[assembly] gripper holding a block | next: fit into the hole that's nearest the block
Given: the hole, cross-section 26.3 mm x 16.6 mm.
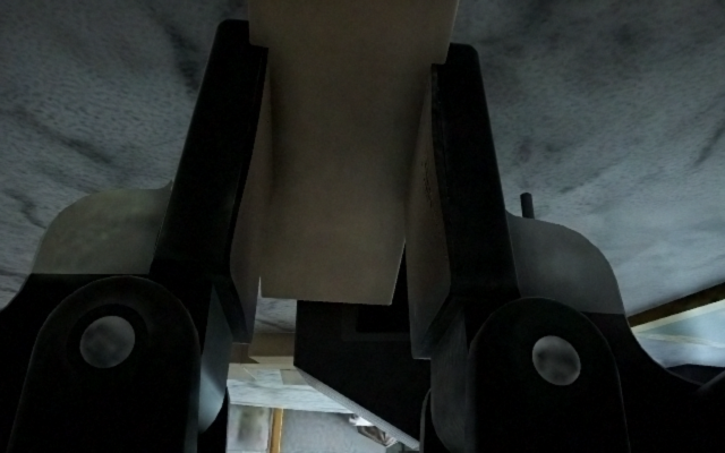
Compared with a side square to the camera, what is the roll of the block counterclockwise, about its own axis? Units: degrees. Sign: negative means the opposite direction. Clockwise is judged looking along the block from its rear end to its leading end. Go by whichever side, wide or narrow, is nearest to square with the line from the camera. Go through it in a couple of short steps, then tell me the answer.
Across its leading end, its midline runs from (265, 269) to (389, 277)
Square to the camera, that would run from (265, 268) to (389, 278)
So it's rolled about 2° counterclockwise
=> 2
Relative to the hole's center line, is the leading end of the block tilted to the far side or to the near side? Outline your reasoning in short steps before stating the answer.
Leading end at (328, 273)
50 mm back along its center line: (350, 17)
If it were straight, that would be at (293, 117)
The difference has a component of 124.5 px to the far side
At about 6.52 px/mm, that's 124.5 / 6.52 = 19.1 mm
Its rear end leans asin(19.1 / 50) = 22° that way, so its leading end points to the near side
=> near side
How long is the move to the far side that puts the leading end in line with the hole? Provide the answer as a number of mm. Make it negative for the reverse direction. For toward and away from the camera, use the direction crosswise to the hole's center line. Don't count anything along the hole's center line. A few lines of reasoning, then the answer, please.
Leading end at (328, 273), hole at (417, 293)
Gap along the axis ≈ 10.8 mm
Pushed straight in, it lands at (331, 290)
Its miss has a component of 1.1 px to the far side
Scale that way ≈ 4.49 px/mm
Offset = 1.1 / 4.49 = 0.2 mm
=> -0.2
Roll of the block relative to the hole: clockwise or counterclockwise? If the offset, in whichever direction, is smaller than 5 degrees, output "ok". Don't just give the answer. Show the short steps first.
Across its leading end, its midline runs from (265, 269) to (389, 277)
Matched to the hole, that would run from (265, 269) to (389, 276)
So it's rolled about 0°
=> ok
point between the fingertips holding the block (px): (344, 83)
